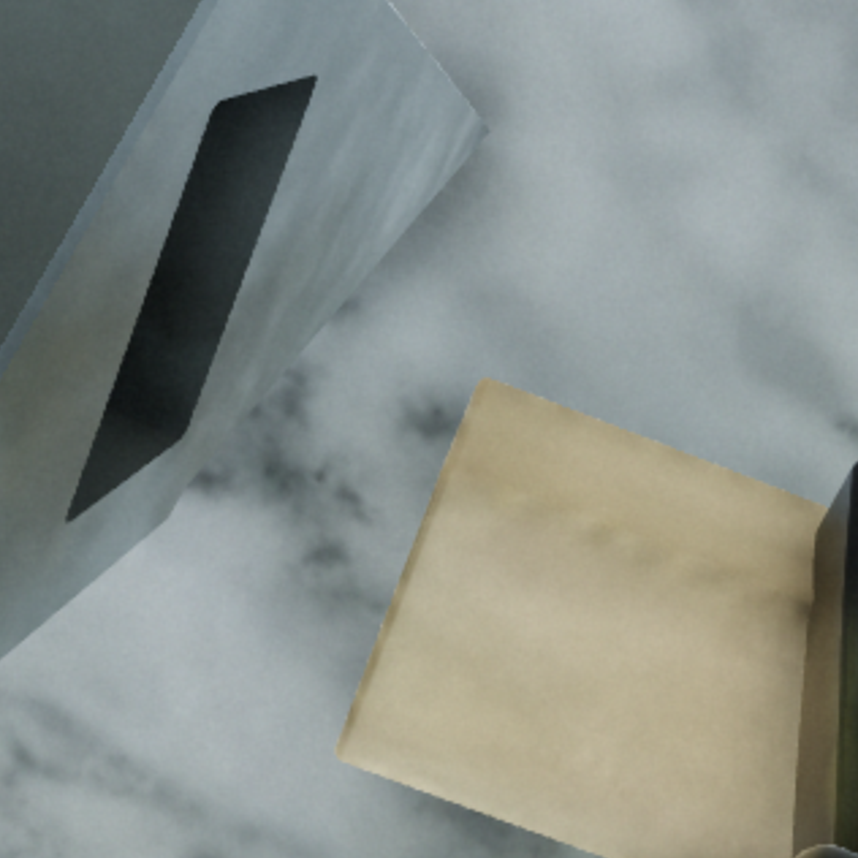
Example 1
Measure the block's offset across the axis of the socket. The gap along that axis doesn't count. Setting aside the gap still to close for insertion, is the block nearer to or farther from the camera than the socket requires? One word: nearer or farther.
farther
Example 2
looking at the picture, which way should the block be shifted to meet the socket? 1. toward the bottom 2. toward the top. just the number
2
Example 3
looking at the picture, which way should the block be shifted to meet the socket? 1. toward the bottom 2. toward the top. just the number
2
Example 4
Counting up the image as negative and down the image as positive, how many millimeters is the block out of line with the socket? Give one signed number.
+10.4 mm
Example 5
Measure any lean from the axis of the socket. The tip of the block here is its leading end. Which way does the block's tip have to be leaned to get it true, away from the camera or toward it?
Away
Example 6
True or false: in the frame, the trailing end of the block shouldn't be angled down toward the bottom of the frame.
False
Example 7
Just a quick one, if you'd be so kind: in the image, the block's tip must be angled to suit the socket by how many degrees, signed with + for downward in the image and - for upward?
-4°
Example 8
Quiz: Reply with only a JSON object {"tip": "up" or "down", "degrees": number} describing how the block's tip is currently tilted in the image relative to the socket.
{"tip": "down", "degrees": 4}
